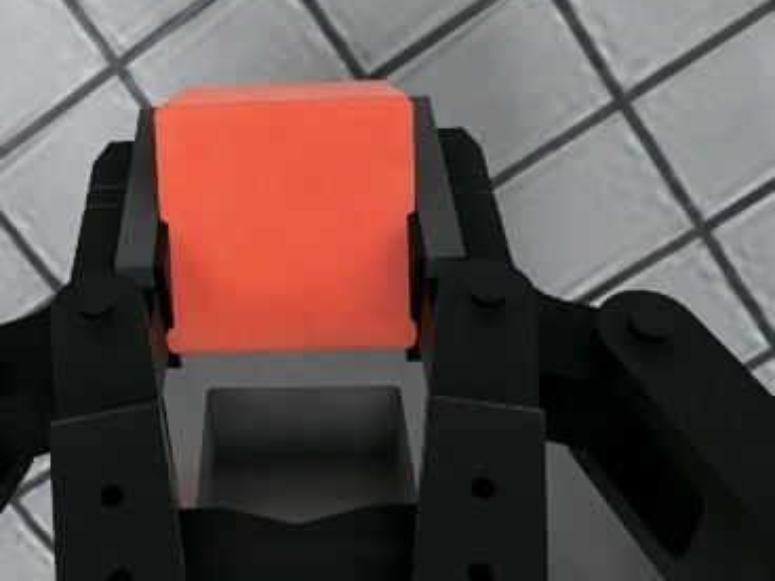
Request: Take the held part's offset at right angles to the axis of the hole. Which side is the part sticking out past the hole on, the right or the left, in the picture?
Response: left
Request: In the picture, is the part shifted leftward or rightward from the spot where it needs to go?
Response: It's shifted leftward.
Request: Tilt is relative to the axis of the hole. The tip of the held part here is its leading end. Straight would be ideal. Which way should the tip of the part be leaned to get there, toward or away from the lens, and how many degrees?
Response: Away from the lens, 20°
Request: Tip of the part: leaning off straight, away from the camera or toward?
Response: Toward
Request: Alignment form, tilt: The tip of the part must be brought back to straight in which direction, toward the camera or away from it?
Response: The tip must be brought back 20° away from the camera.
